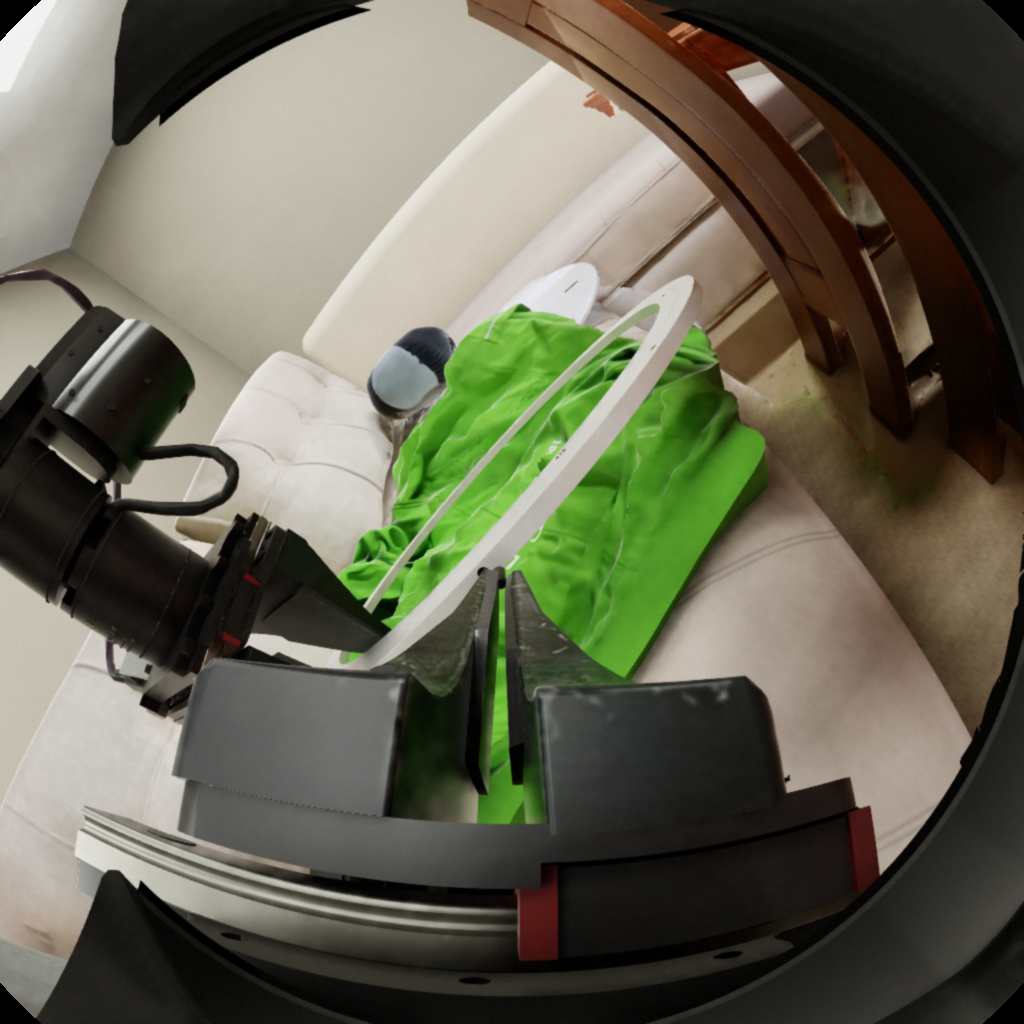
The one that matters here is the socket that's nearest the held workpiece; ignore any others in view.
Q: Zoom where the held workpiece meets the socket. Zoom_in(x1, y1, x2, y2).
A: zoom_in(430, 520, 530, 620)
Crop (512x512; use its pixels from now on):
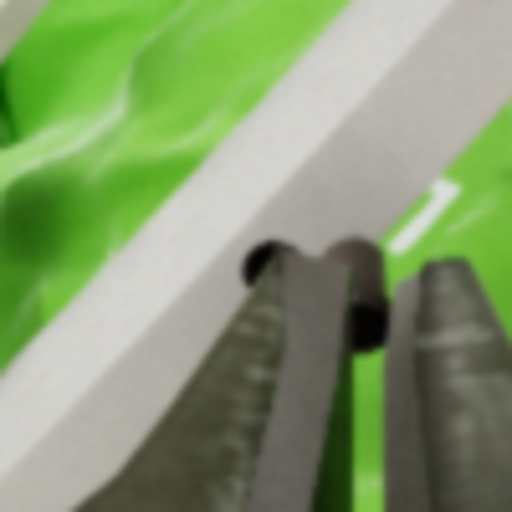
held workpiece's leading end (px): [353, 263]
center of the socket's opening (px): [275, 271]
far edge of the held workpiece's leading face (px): [352, 289]
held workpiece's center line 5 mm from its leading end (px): [356, 310]
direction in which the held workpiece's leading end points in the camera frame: [-0.05, -0.49, 0.87]
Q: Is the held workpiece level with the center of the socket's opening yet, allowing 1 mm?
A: no
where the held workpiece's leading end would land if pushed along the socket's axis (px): [353, 234]
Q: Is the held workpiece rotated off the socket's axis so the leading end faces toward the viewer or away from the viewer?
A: toward
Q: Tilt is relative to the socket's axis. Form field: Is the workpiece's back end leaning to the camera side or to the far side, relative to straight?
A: The back end leans 16° to the far side.
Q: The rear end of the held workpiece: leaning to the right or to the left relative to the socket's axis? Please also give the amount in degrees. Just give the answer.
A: right, 2°
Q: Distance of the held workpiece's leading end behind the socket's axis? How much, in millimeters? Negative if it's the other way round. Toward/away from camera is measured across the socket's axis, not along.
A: -3
